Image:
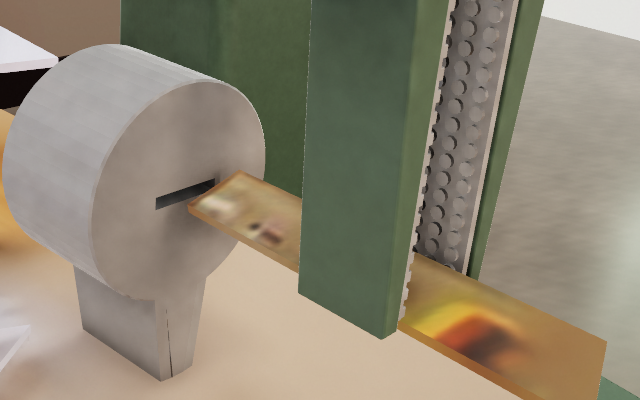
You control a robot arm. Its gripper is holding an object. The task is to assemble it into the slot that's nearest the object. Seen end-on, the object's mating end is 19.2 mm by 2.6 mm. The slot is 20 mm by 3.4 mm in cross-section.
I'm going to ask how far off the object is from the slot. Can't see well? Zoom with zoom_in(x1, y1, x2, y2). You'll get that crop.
zoom_in(130, 80, 340, 290)
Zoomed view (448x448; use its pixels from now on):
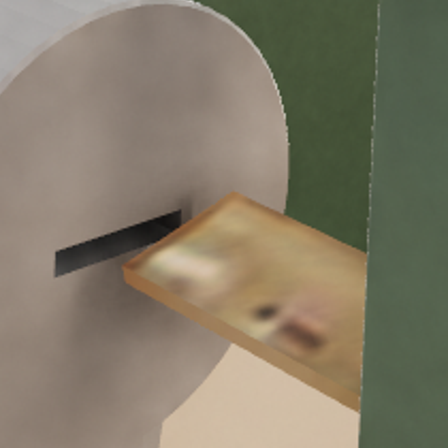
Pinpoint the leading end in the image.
(177, 234)
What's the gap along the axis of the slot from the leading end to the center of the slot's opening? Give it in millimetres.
5 mm
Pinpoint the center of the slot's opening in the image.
(119, 242)
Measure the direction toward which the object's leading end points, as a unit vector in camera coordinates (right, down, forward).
[-0.74, -0.35, 0.57]
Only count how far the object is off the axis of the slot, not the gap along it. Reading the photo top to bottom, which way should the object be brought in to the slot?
Toward the bottom
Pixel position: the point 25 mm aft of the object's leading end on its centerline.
(330, 311)
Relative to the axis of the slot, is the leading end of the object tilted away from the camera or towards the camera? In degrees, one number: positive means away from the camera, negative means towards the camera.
1
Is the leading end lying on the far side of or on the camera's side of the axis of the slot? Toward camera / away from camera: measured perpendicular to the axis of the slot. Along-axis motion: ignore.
far side
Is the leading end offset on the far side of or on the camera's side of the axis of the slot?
far side
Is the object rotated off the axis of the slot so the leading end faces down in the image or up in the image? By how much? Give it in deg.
up, 1 degree
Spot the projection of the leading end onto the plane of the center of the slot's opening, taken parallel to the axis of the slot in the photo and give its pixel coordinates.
(146, 219)
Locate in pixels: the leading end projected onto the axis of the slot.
(150, 258)
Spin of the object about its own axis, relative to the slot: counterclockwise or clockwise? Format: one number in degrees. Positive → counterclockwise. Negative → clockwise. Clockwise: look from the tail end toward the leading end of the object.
14
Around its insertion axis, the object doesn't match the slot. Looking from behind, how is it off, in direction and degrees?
Counter-clockwise by 14°
